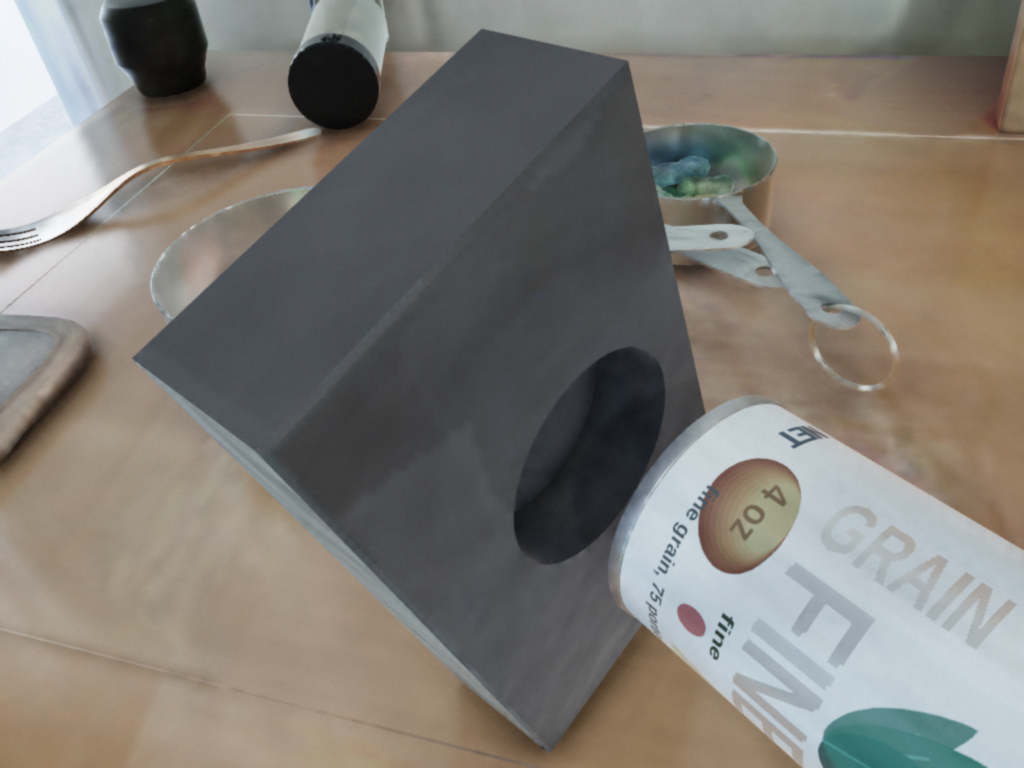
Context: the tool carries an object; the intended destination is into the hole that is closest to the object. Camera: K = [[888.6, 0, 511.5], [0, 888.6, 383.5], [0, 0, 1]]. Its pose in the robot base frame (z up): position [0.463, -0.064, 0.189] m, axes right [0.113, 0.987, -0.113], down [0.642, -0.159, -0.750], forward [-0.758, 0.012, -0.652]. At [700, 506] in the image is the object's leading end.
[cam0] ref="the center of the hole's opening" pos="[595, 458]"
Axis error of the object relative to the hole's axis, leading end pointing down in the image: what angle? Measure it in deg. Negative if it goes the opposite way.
-7
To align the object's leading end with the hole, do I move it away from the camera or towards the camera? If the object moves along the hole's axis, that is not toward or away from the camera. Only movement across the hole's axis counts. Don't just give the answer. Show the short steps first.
Leading end at [700, 506], hole at [595, 458]
Gap along the axis ≈ 21.6 mm
Pushed straight in, it lands at [596, 449]
Its miss has a component of 3.0 px towards the camera
Scale that way ≈ 2.65 px/mm
Offset = 3.0 / 2.65 = 1.1 mm
So: Away
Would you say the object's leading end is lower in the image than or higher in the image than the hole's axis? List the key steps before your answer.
Leading end at [700, 506], hole at [595, 458]
Gap along the axis ≈ 21.6 mm
Pushed straight in, it lands at [596, 449]
Its miss has a component of 8.0 px up in the image
Scale that way ≈ 5.67 px/mm
Offset = 8.0 / 5.67 = 1.4 mm
So: Higher
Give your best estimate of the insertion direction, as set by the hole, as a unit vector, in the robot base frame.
[-0.76, -0.65, 0.00]
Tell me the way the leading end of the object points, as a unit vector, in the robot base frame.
[-0.85, -0.52, -0.01]
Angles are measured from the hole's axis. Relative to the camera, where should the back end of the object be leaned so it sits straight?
Away from the camera
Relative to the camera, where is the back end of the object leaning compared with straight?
Toward the camera
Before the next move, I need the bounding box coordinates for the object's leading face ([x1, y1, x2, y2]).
[606, 393, 785, 611]
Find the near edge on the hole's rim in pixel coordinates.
[539, 428]
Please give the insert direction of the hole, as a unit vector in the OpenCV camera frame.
[-0.73, -0.38, 0.57]
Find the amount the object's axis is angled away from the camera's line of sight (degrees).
64 degrees
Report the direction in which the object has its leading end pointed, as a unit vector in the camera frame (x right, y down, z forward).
[-0.61, -0.46, 0.65]
